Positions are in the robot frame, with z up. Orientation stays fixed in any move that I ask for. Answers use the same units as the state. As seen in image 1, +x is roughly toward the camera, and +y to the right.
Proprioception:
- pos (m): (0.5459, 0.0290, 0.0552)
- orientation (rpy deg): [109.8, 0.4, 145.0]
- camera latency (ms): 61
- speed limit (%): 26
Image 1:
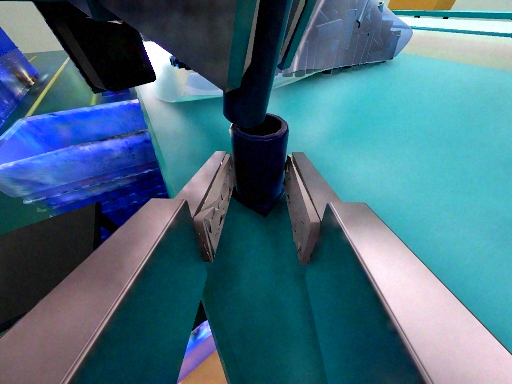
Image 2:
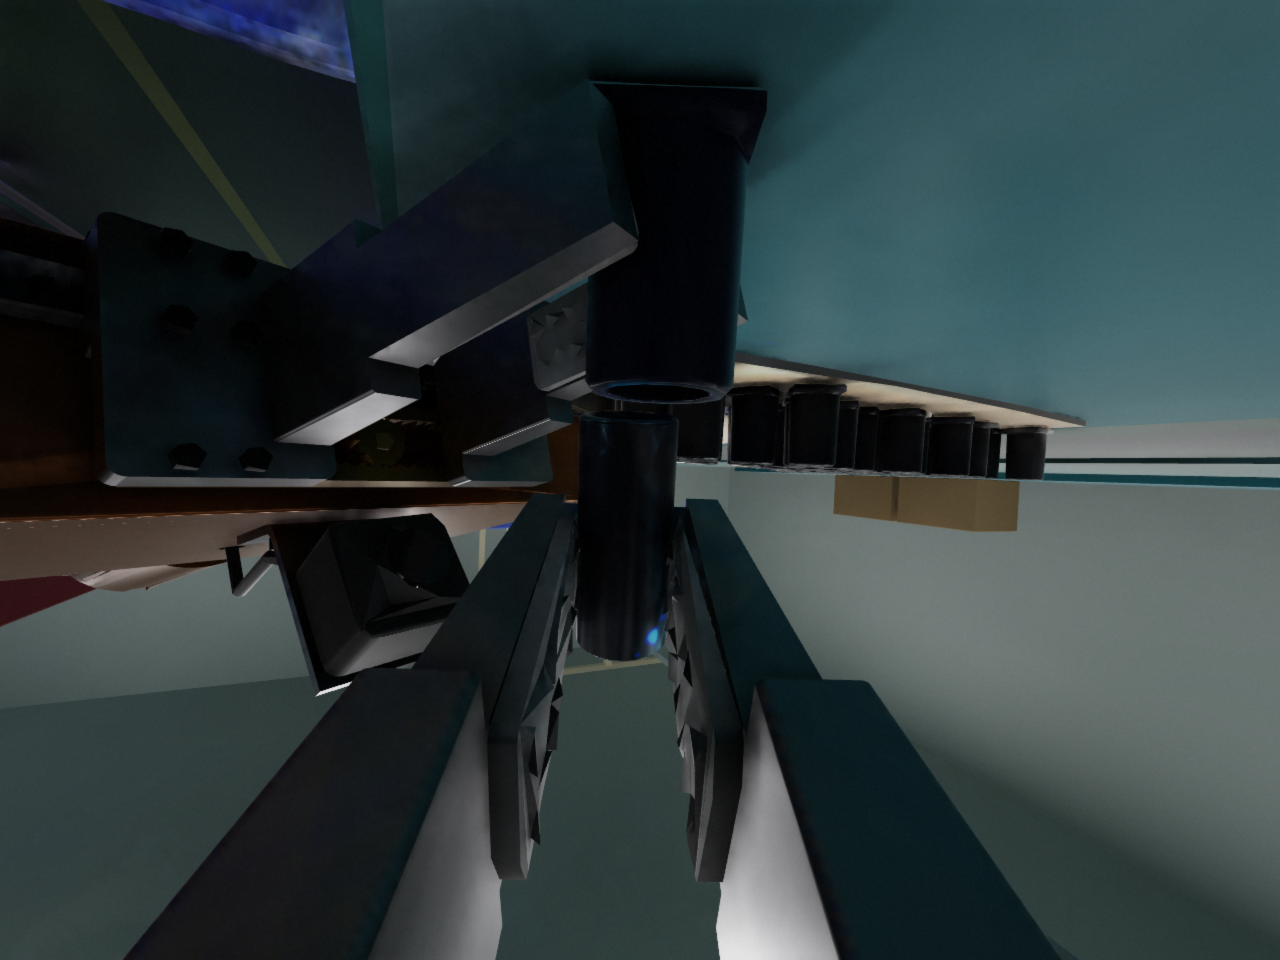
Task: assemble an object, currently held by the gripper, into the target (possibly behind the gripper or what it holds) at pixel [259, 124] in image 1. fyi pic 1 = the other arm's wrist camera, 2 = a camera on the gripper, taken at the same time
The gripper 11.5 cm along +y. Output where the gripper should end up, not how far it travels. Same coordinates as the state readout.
(0.5459, 0.1440, 0.0552)
